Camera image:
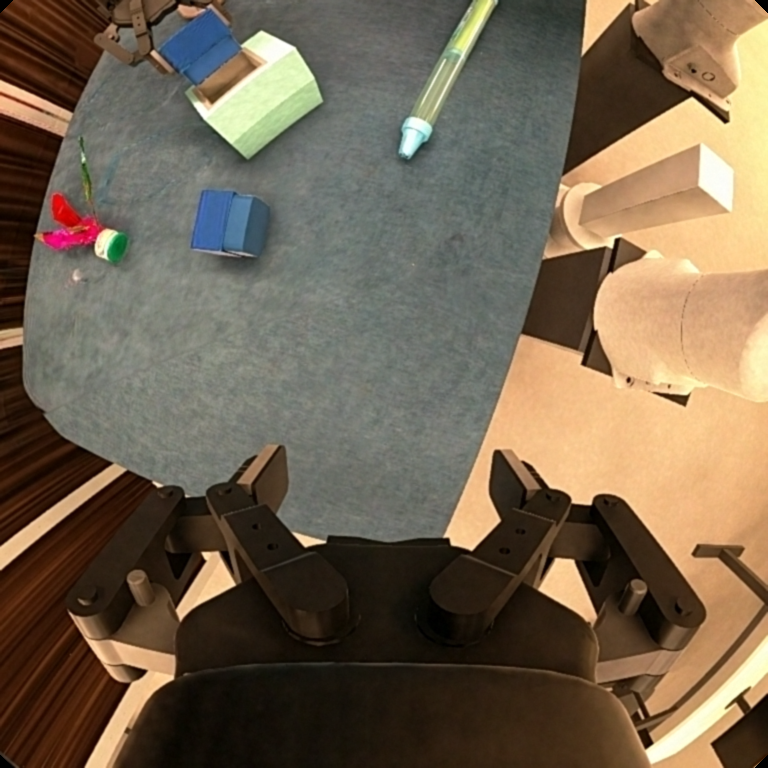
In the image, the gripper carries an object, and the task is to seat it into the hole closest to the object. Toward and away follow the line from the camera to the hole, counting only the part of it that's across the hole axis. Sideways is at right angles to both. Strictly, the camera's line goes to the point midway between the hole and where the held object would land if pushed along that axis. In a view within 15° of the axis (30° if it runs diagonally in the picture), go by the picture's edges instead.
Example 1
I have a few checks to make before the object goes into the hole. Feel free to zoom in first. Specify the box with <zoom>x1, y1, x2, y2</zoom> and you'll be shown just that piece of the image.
<zoom>140, 20, 270, 150</zoom>
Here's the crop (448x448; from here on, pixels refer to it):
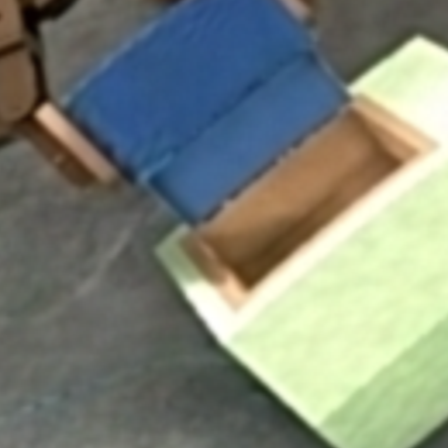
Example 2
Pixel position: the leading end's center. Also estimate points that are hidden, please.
(267, 163)
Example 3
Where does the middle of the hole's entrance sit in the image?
(299, 193)
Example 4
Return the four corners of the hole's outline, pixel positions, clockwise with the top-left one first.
(192, 234), (350, 105), (421, 152), (244, 296)
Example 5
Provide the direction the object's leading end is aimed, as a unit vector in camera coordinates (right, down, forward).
[0.44, 0.36, 0.82]
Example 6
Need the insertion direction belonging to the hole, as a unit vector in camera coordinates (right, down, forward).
[0.26, 0.06, 0.96]
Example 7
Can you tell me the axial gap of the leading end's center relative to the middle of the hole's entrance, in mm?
14.9
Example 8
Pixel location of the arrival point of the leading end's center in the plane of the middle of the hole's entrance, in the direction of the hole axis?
(294, 192)
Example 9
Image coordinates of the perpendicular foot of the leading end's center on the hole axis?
(272, 164)
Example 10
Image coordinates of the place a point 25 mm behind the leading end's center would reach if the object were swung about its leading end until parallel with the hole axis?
(221, 113)
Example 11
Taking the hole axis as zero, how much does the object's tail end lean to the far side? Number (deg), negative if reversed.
21.4
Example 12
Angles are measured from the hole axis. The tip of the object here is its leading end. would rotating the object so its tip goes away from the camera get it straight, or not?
yes
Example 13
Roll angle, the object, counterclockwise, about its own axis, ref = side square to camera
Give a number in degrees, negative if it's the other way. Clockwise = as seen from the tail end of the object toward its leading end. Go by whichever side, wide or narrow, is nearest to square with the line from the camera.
3.0
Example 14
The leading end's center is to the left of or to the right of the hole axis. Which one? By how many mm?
0.9 mm left
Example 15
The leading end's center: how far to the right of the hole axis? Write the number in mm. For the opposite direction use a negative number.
-0.9
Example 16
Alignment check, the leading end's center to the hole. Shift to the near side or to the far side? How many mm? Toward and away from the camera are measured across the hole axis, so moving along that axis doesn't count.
Can't tell exactly from this view: probably between 11.0 mm to the near side and 1.0 mm to the far side. I'd look again from closer, or from another side.
